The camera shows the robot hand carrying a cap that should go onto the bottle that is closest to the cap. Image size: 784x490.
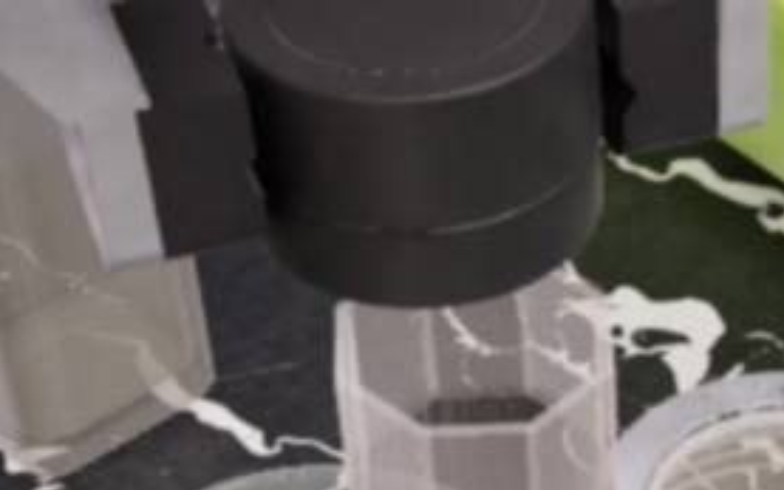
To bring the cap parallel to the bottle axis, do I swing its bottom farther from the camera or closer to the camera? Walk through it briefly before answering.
If it were straight, the cap would be seen about 51° from end-on
It's seen about 54° from end-on
Its top leans 54 - 51 = 3° farther from the camera, so its bottom points closer to the camera
So: farther
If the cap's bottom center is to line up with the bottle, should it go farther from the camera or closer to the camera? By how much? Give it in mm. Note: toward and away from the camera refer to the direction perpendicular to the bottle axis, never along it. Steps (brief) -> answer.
Bottom at (430, 203), bottle at (474, 338)
Gap along the axis ≈ 14.4 mm
Pushed straight on, it lands at (440, 316)
Its miss has a component of 24.5 px farther from the camera
Scale that way ≈ 6.77 px/mm
Offset = 24.5 / 6.77 = 3.6 mm
So: 3.6 mm closer
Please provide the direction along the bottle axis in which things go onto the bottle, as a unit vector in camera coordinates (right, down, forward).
[-0.06, 0.64, 0.76]
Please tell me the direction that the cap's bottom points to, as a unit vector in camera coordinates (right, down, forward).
[-0.02, 0.69, 0.73]
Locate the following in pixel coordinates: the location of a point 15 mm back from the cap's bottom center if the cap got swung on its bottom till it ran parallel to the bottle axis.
(419, 74)
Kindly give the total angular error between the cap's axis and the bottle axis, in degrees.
4
